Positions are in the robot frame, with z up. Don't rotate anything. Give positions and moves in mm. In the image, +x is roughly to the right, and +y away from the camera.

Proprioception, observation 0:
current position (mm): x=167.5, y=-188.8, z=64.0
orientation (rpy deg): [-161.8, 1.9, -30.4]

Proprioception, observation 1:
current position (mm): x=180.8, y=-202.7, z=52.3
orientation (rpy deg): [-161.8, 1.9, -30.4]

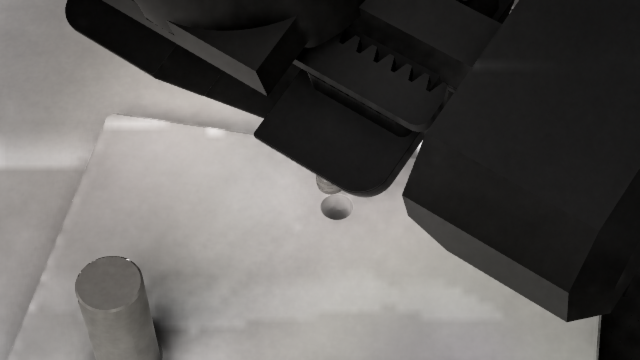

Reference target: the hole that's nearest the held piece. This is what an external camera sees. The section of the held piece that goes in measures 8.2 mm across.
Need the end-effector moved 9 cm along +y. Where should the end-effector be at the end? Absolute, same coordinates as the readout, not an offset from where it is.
x=180.8, y=-112.7, z=52.3

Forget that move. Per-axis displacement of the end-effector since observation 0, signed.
x=13.3, y=-13.9, z=-11.7

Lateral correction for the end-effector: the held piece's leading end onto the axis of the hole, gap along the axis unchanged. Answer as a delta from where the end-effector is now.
x=1.5, y=1.4, z=0.0
